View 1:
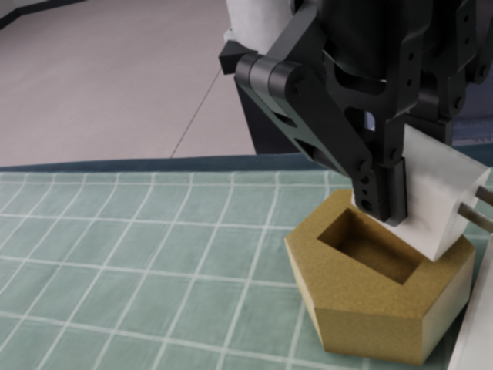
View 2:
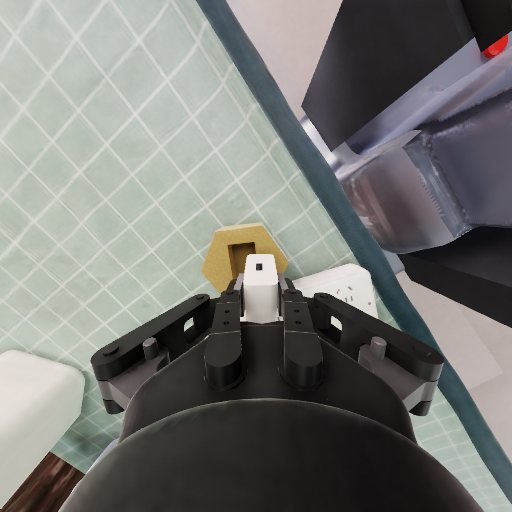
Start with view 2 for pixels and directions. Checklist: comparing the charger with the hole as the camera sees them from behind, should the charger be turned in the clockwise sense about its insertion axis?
No
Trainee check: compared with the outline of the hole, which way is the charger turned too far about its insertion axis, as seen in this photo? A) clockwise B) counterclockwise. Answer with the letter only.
A
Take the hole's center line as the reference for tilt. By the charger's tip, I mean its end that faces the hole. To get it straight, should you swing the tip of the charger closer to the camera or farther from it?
farther
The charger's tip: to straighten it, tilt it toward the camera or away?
Away, by 11°.
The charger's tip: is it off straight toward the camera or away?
Toward, by 11°.
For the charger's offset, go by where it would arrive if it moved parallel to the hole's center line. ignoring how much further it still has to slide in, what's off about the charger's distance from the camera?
it's too far
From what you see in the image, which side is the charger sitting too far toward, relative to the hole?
The right
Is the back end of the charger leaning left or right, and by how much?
Right, 2°
